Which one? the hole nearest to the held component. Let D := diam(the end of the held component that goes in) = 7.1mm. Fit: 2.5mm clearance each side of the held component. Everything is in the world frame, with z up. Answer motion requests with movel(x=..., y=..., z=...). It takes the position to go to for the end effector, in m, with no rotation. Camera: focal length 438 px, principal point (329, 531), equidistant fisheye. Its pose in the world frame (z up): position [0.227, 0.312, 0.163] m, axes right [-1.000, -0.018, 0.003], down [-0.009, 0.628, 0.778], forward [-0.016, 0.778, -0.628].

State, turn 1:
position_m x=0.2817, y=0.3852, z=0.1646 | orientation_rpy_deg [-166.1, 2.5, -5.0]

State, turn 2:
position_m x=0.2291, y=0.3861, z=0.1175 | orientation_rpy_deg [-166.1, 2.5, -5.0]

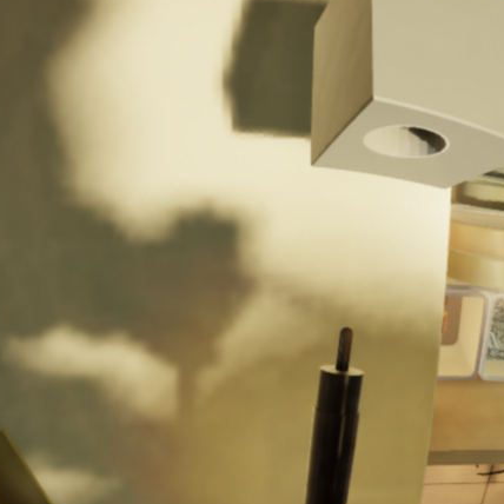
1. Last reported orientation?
[-166.1, 2.5, -5.0]

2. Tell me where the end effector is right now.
x=0.2291, y=0.3861, z=0.1175

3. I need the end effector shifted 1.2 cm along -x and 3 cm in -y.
movel(x=0.2171, y=0.3561, z=0.1175)

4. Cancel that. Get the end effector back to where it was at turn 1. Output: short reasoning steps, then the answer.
Now at x=0.2291, y=0.3861, z=0.1175
Move by x=0.0526, y=-0.0009, z=0.0471
x: 0.2291 + 0.0526 = 0.2817
y: 0.3861 - 0.0009 = 0.3852
z: 0.1175 + 0.0471 = 0.1646
=> movel(x=0.2817, y=0.3852, z=0.1646)
